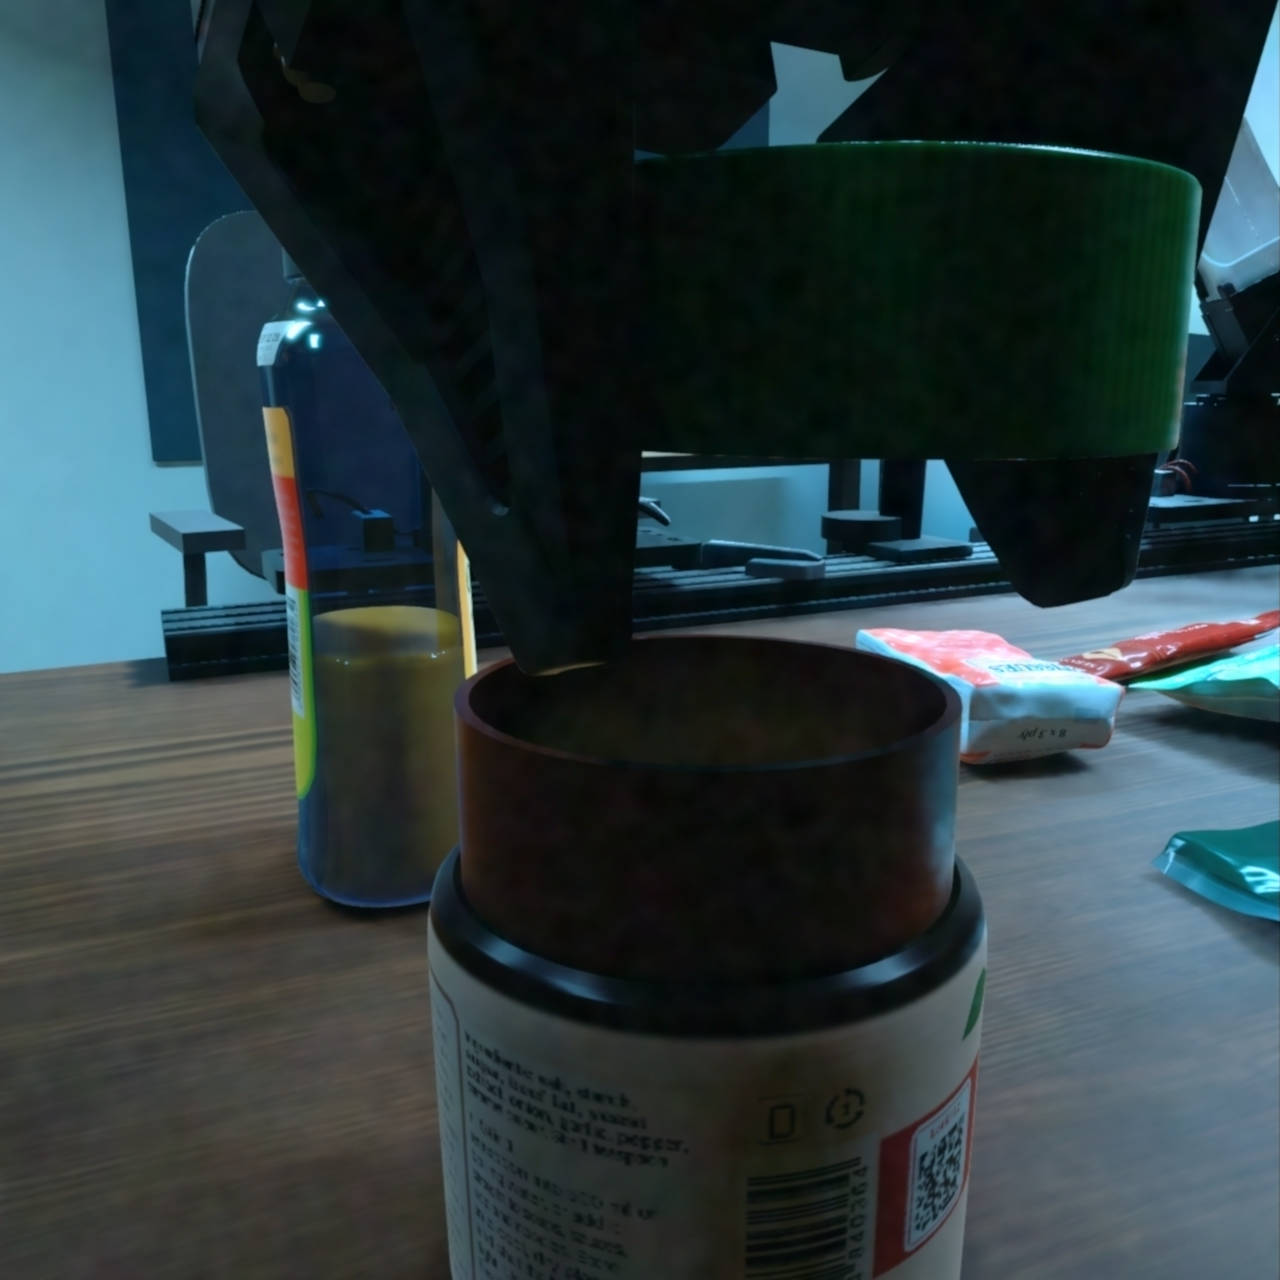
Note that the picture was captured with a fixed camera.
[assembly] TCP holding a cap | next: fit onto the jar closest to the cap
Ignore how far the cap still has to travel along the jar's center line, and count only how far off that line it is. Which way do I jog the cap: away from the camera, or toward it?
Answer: away
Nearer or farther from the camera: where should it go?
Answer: farther
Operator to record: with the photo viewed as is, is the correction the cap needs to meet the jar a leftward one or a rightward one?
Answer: Leftward
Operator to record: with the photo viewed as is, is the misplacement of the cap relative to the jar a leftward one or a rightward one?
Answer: Rightward
